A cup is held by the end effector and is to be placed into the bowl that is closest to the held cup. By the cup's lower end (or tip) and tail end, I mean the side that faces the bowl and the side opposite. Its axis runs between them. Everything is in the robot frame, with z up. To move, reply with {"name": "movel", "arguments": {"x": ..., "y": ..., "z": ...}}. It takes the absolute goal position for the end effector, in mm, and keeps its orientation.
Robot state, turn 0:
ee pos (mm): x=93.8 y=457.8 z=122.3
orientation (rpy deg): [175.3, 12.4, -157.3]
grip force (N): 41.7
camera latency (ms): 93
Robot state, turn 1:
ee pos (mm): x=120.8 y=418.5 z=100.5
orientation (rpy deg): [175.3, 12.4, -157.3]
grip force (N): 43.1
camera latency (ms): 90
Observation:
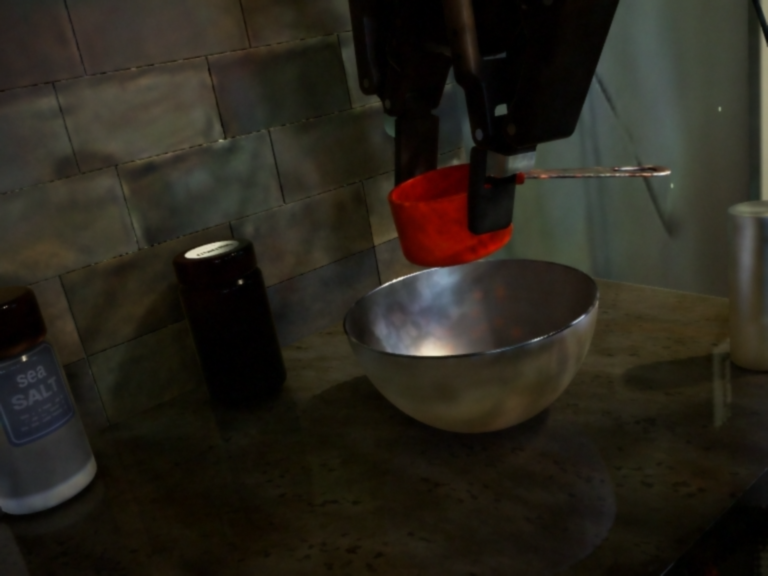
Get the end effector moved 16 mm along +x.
{"name": "movel", "arguments": {"x": 136.8, "y": 418.5, "z": 100.5}}
